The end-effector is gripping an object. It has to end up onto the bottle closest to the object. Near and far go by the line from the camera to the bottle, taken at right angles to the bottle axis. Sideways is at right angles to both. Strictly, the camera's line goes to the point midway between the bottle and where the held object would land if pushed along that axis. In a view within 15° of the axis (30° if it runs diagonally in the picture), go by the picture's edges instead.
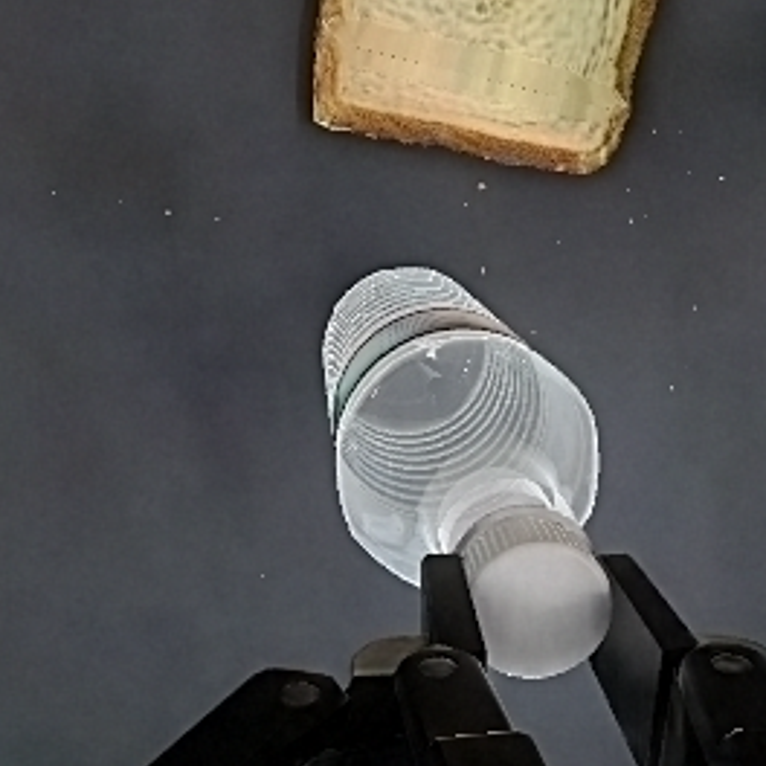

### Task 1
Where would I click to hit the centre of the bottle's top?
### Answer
(506, 547)

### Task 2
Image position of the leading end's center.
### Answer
(520, 573)

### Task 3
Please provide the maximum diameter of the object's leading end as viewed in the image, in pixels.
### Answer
152

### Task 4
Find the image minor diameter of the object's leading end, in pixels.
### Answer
135

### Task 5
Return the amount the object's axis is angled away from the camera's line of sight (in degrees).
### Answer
26

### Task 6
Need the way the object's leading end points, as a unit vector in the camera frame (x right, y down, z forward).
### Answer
[-0.03, -0.36, 0.93]

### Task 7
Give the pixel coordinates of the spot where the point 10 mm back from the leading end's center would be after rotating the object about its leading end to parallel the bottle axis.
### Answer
(532, 598)

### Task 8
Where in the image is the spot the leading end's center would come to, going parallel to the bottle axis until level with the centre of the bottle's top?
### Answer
(517, 567)

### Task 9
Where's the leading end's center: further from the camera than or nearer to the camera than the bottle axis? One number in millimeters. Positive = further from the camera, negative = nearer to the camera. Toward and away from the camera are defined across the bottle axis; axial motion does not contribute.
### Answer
5

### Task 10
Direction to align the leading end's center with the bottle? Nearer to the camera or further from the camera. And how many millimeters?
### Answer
5 mm nearer

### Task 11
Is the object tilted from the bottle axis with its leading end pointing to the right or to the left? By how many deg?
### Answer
1 degree right
